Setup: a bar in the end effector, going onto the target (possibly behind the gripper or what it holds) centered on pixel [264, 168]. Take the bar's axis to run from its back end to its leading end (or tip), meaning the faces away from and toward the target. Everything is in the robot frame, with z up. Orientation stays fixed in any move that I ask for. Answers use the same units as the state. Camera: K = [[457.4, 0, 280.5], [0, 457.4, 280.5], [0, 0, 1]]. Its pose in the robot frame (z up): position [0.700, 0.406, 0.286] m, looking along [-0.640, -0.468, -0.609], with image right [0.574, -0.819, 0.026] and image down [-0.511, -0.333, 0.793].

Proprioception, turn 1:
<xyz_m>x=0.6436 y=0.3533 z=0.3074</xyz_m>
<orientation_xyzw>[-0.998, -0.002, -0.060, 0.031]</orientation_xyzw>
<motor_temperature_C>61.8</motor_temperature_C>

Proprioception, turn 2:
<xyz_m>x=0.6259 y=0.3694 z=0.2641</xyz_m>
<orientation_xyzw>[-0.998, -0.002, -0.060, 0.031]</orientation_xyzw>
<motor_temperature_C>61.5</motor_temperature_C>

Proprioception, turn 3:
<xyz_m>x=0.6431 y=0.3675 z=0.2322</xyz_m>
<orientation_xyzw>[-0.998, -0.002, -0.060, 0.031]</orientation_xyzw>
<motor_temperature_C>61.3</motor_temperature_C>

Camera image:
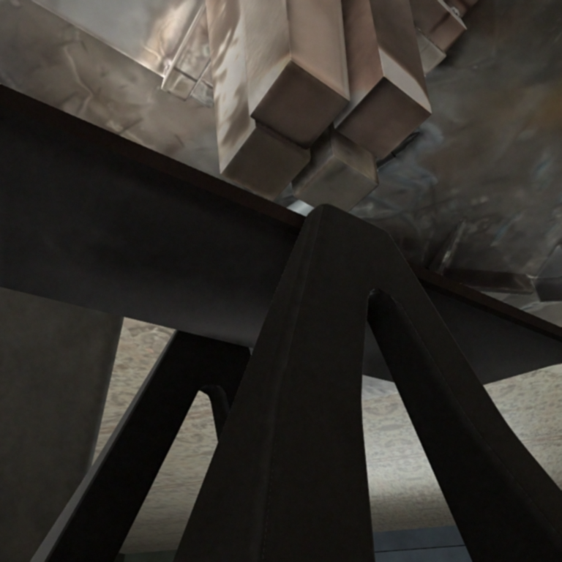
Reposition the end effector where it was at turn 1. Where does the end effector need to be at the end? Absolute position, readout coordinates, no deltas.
x=0.6436 y=0.3533 z=0.3074
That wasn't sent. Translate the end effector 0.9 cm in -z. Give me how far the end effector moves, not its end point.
x=0.0000 y=0.0000 z=-0.0090
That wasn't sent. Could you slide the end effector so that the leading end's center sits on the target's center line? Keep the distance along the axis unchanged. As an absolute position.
x=0.6407 y=0.3681 z=0.2322
